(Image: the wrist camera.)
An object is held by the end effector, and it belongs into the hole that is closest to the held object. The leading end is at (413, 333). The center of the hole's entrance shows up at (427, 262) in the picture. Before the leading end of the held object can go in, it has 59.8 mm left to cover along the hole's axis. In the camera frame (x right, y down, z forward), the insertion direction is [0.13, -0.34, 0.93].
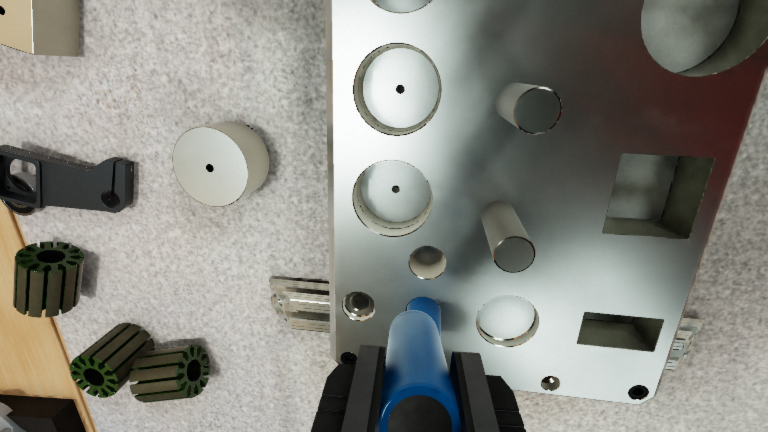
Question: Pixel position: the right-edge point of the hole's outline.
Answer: (445, 264)
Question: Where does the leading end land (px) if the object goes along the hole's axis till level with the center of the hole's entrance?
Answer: (420, 262)
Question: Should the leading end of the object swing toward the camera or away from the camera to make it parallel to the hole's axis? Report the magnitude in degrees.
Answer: toward, 18.8°
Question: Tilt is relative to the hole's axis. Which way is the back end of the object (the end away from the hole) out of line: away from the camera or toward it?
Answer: Toward it
